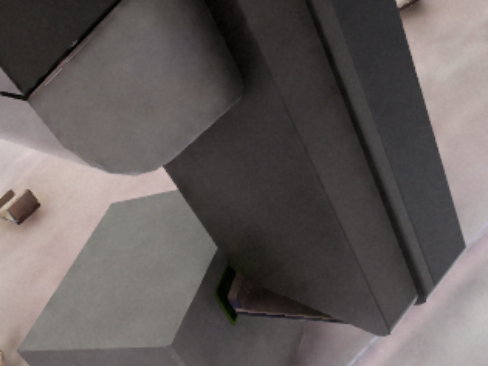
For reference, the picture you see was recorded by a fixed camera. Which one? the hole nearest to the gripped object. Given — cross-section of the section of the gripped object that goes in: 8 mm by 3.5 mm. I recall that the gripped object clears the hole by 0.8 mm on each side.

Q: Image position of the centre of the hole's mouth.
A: [238, 278]

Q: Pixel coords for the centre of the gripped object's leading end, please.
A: [241, 278]

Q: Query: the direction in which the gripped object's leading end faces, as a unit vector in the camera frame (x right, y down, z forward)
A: [-0.85, -0.09, 0.52]

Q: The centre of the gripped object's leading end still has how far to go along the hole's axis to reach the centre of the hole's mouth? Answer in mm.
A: 2.6 mm

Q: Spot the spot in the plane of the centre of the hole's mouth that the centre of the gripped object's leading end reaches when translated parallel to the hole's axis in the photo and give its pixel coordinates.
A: [222, 280]

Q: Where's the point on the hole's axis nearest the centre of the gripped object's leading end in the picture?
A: [256, 276]

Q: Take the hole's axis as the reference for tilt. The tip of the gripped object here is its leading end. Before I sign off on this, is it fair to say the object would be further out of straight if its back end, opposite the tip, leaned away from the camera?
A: Yes

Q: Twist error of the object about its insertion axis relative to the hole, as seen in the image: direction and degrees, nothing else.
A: counterclockwise 9°

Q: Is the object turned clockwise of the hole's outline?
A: No.

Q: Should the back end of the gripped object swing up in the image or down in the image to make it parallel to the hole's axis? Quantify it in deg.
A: Up, 8 degrees

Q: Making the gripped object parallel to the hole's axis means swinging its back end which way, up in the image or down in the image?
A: Up

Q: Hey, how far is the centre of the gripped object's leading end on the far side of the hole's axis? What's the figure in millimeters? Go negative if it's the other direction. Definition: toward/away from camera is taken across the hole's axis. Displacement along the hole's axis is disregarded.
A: -3.5

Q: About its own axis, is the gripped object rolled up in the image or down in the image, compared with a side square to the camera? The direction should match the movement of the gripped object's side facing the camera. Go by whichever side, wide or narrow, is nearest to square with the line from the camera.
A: Up
